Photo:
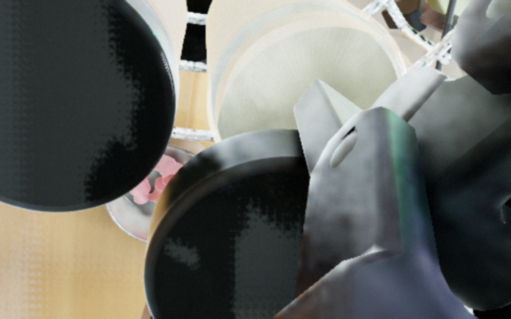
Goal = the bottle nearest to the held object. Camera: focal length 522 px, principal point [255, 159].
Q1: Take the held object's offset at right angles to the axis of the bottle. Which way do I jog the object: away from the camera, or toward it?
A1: toward
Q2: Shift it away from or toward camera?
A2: Toward
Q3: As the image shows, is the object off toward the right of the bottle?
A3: No
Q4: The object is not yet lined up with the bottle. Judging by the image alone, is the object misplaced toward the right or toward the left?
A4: Toward the left
